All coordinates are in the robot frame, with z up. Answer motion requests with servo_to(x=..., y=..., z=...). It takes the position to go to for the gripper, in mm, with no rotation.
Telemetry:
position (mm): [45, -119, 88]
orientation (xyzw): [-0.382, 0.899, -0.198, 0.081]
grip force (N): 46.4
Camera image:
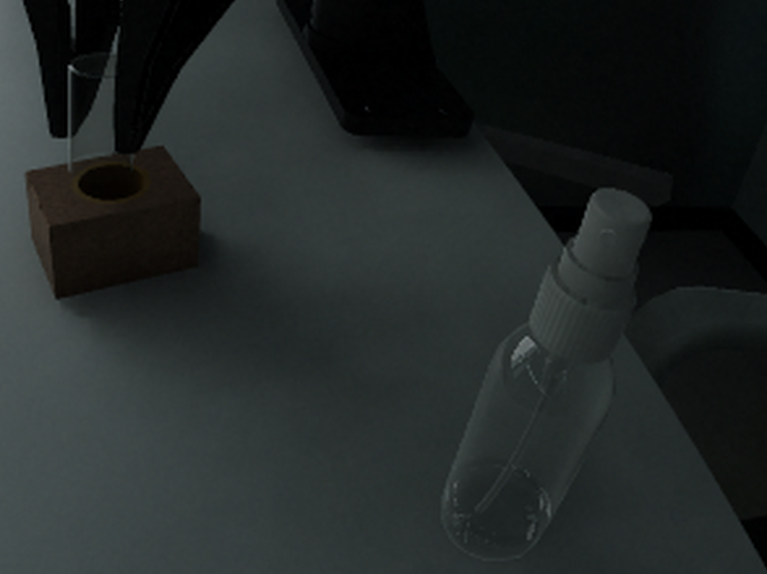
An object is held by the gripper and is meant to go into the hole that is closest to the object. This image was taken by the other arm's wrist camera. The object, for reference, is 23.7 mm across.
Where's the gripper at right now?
[45, -119, 88]
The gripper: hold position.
servo_to(x=45, y=-119, z=88)
